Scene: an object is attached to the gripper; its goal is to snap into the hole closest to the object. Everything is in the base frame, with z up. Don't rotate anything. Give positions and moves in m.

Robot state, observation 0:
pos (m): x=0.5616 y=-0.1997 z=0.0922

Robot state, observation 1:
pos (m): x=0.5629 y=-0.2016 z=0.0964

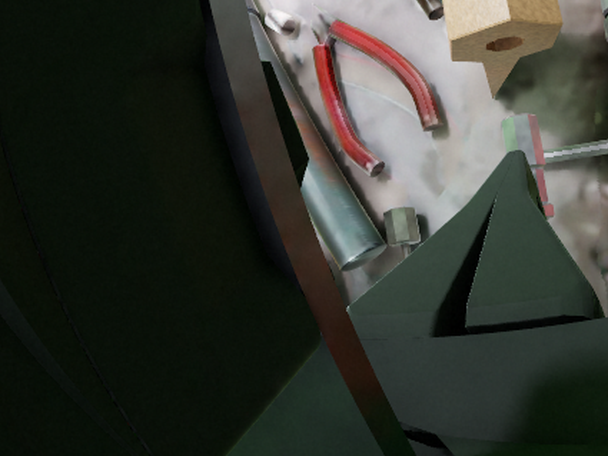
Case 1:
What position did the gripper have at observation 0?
x=0.5616 y=-0.1997 z=0.0922
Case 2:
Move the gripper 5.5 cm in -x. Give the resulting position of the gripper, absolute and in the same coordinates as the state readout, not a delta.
x=0.5079 y=-0.2016 z=0.0964
